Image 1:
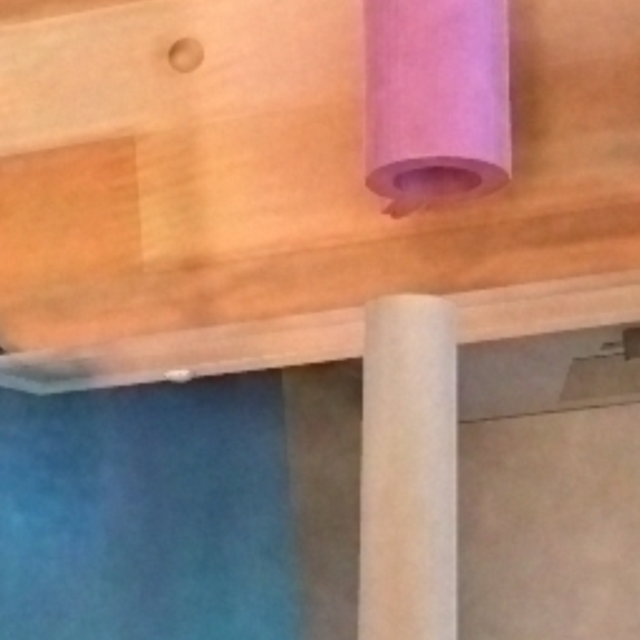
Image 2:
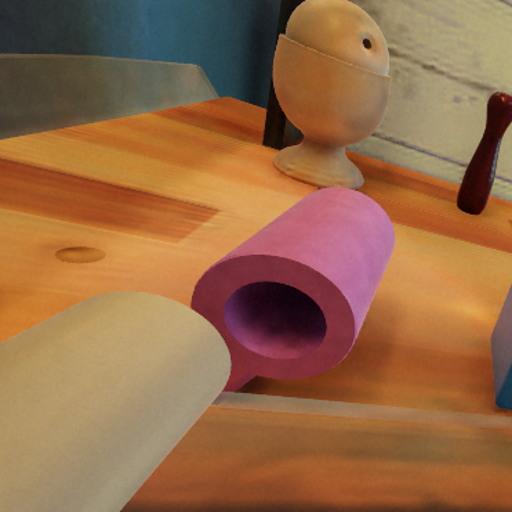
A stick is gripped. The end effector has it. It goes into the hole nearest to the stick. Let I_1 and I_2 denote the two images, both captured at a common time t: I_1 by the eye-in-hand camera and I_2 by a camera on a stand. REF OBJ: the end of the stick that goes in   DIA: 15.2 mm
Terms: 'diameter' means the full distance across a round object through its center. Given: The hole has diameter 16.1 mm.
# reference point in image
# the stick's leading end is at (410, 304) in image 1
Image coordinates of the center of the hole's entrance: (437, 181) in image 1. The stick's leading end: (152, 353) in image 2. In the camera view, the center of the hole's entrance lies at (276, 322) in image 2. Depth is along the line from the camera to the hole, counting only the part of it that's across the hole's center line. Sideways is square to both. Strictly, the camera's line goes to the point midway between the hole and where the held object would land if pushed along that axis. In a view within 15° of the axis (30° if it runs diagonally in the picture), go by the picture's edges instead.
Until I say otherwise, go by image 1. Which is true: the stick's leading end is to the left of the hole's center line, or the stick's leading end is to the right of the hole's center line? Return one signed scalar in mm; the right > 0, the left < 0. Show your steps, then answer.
Leading end at (410, 304), hole at (437, 181)
Gap along the axis ≈ 24.4 mm
Pushed straight in, it lands at (409, 160)
Its miss has a component of 27.4 px to the left
Scale that way ≈ 5.8 px/mm
Offset = 27.4 / 5.8 = 4.7 mm
Answer: -4.7

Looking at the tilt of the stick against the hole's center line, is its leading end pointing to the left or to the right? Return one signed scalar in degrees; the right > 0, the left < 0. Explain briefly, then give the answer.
Leading end at (410, 304)
50 mm back along its center line: (406, 620)
If it were straight, that would be at (413, 618)
The difference has a component of 7.6 px to the left
At about 6.46 px/mm, that's 7.6 / 6.46 = 1.2 mm
Its back end leans asin(1.2 / 50) = 1° that way, so its leading end points to the right
Answer: 1

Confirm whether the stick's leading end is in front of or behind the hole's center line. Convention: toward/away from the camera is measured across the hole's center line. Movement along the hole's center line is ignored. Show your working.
Image 1: leading end at (410, 304), hole at (437, 181)
Image 2: leading end at (152, 353), hole at (276, 322)
Let g be the gap along the axis, d the offset away from image 1's camera, and s the offset to the right in image 1
s ≈ -4.7 mm
In image 1 it looks 19.5 mm out along the axis: 0.95 g + 0.32 d = 19.5
In image 2 it looks 8.3 mm out along the axis: 0.64 g + 0.74 d - 0.21 s = 8.3
Solving: g = 24.3 mm, d = -11.1 mm
Answer: in front

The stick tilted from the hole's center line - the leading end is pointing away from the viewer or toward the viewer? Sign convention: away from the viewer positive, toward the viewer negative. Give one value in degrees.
3

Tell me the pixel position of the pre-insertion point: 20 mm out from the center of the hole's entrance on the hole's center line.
(438, 291)

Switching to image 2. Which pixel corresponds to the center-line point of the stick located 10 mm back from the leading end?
(63, 423)

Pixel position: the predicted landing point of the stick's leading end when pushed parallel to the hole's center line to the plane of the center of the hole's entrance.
(261, 258)

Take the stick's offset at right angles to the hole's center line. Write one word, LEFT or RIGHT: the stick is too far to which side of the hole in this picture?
LEFT

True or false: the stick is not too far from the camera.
True

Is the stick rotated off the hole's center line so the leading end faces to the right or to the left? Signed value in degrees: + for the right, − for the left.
2

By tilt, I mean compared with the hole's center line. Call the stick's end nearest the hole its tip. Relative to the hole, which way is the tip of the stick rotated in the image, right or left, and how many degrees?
Right, 2 degrees
